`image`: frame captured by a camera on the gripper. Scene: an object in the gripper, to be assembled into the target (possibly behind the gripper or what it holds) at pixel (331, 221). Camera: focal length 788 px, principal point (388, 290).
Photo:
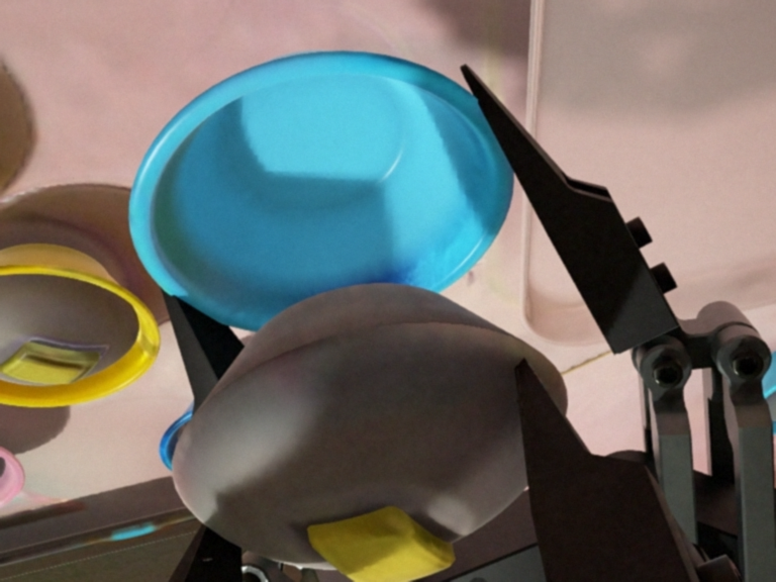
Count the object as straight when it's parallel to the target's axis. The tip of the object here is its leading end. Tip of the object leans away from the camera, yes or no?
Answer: Yes

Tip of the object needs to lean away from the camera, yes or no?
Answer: No
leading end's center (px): (358, 359)
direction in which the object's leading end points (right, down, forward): [-0.20, -0.74, 0.64]
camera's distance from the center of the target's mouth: 15.9 cm
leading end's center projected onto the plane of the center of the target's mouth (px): (328, 221)
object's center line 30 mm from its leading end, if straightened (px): (393, 521)
